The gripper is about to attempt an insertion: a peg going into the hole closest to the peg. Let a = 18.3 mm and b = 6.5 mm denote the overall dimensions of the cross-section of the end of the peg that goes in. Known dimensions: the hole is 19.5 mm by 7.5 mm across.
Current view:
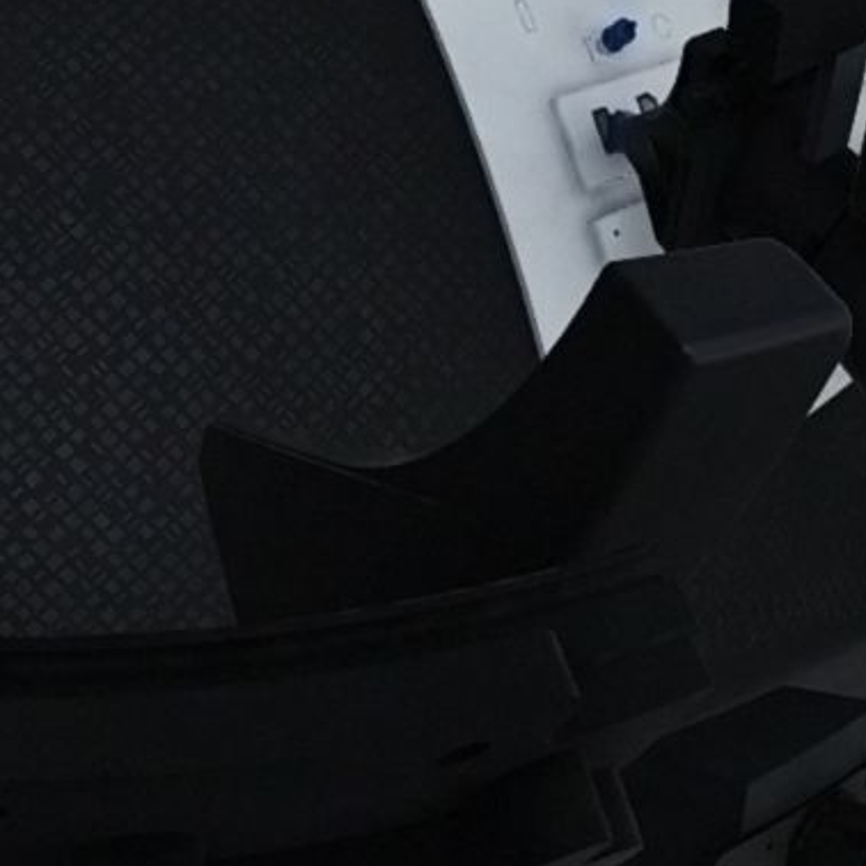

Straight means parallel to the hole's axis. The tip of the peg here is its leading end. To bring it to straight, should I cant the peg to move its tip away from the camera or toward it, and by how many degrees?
Tip toward the camera, 15°
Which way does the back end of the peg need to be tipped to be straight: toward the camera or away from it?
The back end needs to be tipped away from the camera.
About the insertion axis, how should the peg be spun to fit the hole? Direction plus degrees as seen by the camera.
CCW 22°
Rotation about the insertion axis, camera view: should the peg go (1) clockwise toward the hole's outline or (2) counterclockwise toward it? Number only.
2
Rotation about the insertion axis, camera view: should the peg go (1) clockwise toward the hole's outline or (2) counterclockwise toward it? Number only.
2
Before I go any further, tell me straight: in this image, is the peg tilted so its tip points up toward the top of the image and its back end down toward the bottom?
Yes
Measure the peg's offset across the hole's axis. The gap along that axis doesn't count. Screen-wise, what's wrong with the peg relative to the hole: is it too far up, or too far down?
It's too far down on the screen.
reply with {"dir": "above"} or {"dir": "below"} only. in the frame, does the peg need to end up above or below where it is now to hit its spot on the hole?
{"dir": "above"}
